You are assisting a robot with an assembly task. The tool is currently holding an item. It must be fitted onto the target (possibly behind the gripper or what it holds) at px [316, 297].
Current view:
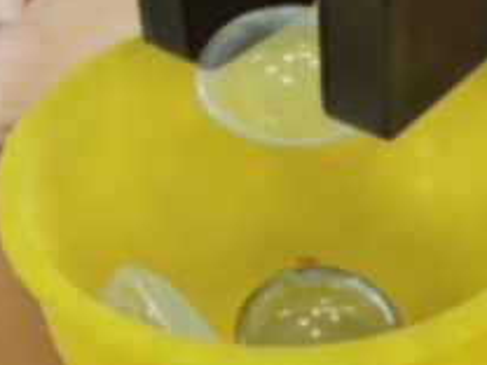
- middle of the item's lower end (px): (296, 98)
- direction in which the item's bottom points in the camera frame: [-0.06, 0.71, 0.70]
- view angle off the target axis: 46 degrees
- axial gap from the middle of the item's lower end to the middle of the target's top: 26 mm
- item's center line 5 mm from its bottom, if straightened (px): (293, 57)
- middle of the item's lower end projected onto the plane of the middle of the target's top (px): (309, 278)

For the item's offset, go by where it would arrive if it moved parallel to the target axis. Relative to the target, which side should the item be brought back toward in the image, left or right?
Right

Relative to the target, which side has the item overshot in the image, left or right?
Left

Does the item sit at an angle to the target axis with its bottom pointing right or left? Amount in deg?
0 degrees

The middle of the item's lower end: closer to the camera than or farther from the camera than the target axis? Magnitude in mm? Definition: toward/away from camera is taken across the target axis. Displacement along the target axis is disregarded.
3 mm farther

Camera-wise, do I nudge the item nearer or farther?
nearer
